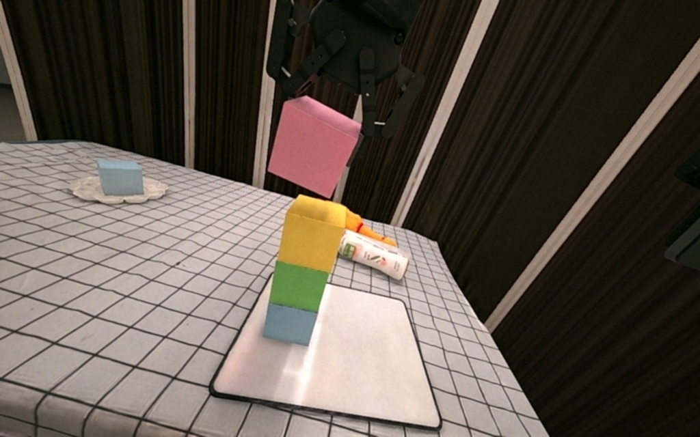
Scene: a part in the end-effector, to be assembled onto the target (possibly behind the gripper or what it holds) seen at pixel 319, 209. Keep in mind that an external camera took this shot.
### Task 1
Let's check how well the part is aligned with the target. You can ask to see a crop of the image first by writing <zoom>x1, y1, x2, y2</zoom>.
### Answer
<zoom>210, 80, 370, 240</zoom>
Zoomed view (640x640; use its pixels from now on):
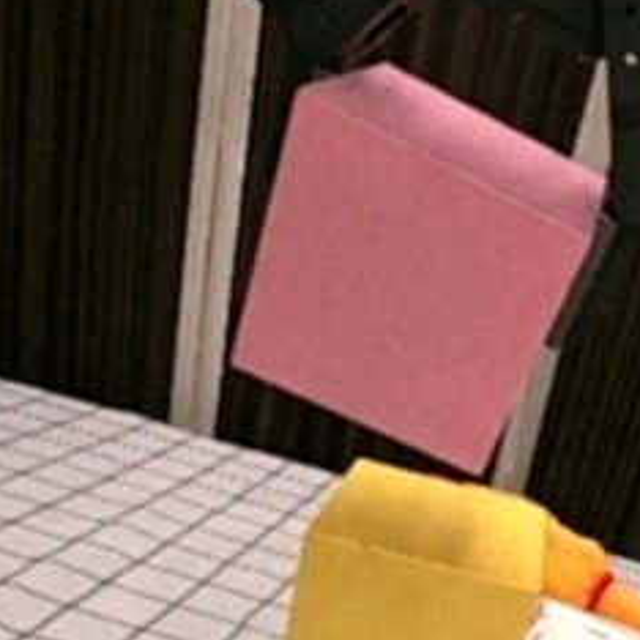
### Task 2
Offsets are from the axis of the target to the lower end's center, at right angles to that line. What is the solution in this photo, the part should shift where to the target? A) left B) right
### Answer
B
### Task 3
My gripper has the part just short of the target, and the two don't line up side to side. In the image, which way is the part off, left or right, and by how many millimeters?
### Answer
Left, 24.3 mm
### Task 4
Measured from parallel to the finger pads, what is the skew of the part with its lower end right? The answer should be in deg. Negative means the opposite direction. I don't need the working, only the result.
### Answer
0
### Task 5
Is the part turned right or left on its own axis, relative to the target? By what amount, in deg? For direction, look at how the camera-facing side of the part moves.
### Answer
1 degree left
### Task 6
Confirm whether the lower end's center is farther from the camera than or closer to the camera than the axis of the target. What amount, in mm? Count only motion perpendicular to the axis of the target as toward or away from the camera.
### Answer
Unclear from this view: probably between 8.0 mm closer and 3.0 mm farther. I'd look again from closer, or from another side.
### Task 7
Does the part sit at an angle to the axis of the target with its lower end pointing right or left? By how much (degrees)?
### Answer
8 degrees left
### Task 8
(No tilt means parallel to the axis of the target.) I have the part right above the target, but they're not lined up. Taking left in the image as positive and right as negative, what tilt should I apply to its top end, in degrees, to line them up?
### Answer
8°
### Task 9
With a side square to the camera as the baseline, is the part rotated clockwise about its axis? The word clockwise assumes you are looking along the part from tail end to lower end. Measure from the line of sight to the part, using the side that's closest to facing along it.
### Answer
yes
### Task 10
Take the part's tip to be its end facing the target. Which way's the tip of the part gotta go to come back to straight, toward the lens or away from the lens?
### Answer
Toward
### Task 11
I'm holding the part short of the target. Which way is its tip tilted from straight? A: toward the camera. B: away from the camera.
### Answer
B
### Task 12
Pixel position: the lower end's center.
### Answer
(392, 372)
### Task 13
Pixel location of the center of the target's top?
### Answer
(440, 517)
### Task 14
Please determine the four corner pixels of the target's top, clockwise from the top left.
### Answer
(358, 457), (546, 508), (542, 591), (301, 528)
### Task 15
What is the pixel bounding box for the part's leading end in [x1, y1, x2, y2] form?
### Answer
[229, 284, 515, 477]
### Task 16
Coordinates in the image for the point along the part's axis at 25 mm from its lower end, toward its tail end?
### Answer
(420, 297)
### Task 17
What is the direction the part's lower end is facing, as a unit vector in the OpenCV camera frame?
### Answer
[-0.42, 0.72, 0.55]
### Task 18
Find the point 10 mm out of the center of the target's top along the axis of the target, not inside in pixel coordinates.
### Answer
(447, 489)
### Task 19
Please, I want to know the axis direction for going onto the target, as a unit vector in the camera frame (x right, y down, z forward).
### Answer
[-0.28, 0.88, 0.38]
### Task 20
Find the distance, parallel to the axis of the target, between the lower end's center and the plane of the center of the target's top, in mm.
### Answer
43.7 mm
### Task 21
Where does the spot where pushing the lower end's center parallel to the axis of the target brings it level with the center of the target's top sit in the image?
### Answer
(364, 504)
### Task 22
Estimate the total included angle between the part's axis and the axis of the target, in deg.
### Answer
15
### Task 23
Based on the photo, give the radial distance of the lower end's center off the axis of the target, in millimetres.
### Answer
24.7
